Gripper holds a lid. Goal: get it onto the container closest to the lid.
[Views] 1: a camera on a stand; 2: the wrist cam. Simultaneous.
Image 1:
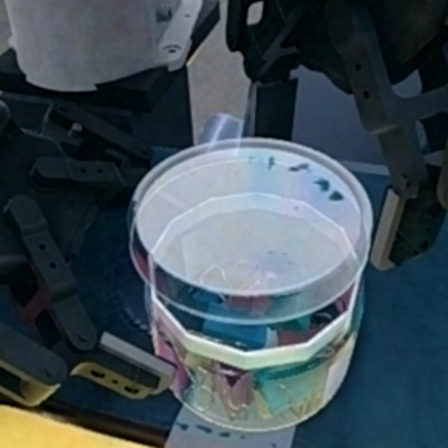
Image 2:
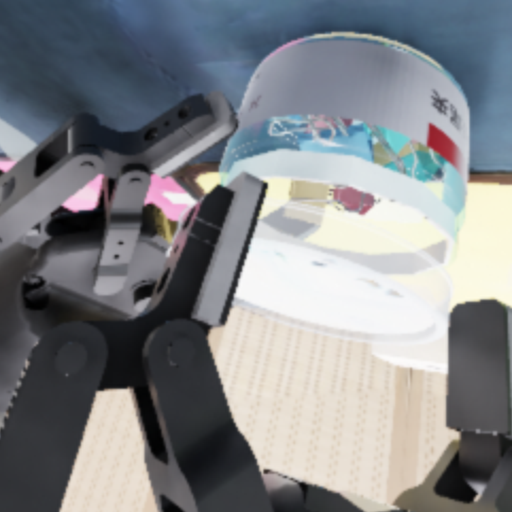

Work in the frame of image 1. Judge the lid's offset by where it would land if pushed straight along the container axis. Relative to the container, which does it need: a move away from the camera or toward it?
toward
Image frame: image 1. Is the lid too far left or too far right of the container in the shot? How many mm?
Left, 3.0 mm
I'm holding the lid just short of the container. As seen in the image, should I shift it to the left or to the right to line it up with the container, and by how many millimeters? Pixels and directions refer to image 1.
To the right, 3.0 mm
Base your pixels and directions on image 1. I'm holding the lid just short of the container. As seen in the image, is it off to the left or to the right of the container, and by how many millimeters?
To the left, 3.0 mm
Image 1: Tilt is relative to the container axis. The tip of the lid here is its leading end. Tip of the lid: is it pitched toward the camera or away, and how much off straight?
Toward, 2.4°
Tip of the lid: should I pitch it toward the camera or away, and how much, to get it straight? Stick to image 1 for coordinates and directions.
Away, 2.4°
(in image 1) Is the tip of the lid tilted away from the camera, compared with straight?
No
